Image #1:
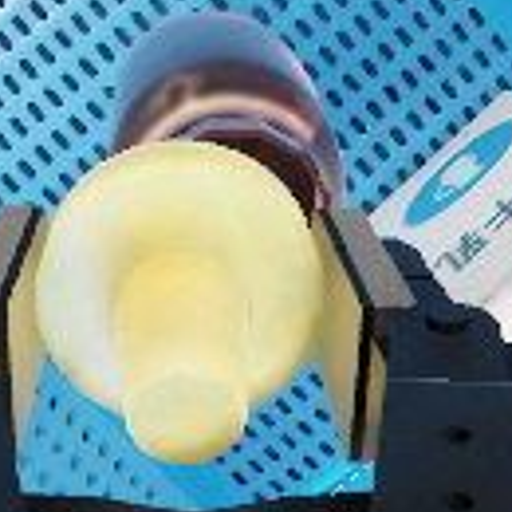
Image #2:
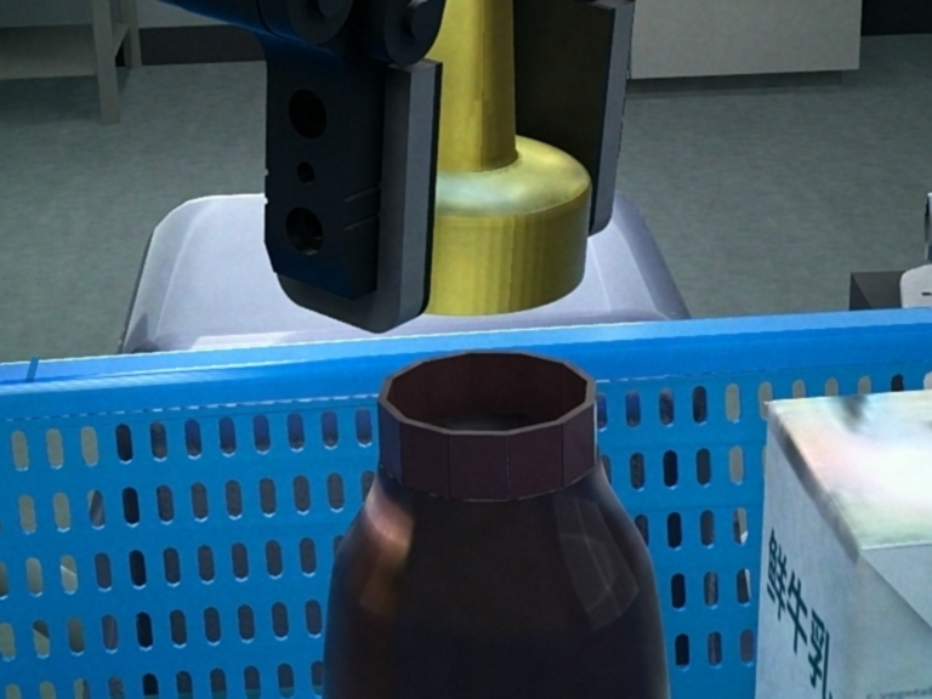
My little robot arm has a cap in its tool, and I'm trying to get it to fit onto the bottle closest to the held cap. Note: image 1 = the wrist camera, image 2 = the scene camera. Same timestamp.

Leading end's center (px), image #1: (179, 266)
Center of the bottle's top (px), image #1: (235, 222)
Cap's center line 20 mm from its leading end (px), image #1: (181, 324)
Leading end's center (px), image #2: (448, 263)
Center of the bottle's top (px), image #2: (487, 390)
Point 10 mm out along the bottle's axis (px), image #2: (485, 329)
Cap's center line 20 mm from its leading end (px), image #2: (455, 133)
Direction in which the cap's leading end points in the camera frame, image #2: [-0.05, 0.91, 0.40]
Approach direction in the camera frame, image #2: [0.03, 0.93, 0.37]
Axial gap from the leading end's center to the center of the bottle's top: 23.7 mm
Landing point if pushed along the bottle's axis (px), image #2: (452, 411)
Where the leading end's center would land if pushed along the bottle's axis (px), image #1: (179, 224)

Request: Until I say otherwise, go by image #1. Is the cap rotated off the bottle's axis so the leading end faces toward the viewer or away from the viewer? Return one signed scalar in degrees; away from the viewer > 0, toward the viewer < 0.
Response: -5

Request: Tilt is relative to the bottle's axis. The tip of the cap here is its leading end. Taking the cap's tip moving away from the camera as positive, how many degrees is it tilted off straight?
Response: -5°

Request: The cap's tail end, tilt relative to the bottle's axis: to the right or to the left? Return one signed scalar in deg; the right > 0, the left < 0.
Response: 1

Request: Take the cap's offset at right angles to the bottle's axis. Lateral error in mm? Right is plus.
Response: -9.6 mm
